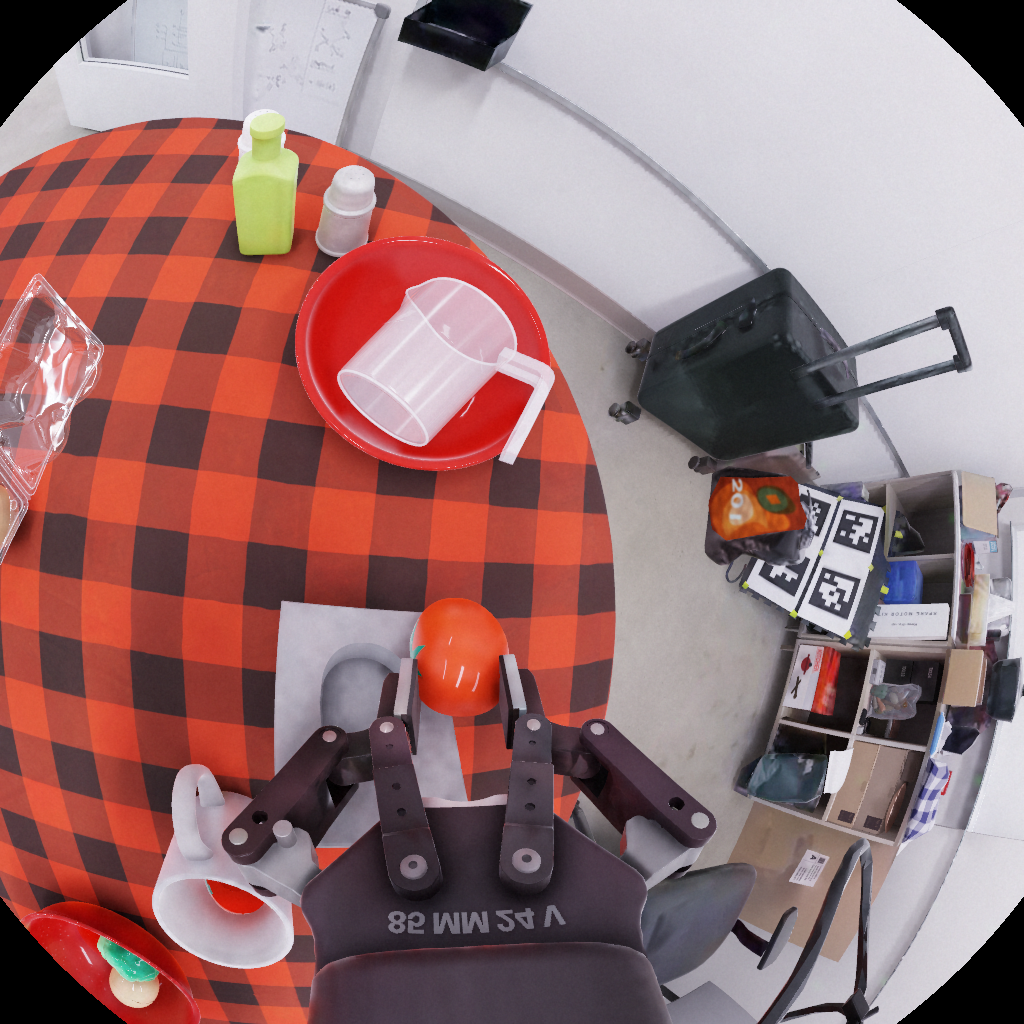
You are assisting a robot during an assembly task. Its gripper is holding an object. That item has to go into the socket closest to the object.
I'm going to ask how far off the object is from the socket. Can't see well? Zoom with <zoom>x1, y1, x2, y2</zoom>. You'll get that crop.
<zoom>250, 510, 630, 890</zoom>
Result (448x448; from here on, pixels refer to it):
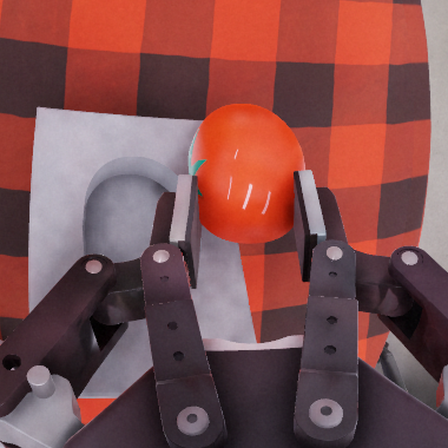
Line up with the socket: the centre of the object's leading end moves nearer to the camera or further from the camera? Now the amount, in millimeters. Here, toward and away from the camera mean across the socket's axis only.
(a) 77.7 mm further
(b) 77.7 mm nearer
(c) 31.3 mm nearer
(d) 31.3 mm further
c
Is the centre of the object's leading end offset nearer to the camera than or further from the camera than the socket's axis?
Further
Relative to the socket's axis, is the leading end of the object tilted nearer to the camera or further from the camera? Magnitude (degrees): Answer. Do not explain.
Nearer, 9 degrees
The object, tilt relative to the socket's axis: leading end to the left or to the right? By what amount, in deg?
Right, 12 degrees
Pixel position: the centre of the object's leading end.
(244, 179)
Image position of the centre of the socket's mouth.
(142, 226)
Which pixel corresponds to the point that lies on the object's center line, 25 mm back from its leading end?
(255, 135)
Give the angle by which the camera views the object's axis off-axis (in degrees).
40 degrees
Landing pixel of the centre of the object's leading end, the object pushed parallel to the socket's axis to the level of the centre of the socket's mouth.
(231, 198)
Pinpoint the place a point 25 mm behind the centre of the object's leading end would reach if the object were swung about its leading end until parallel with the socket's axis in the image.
(266, 149)
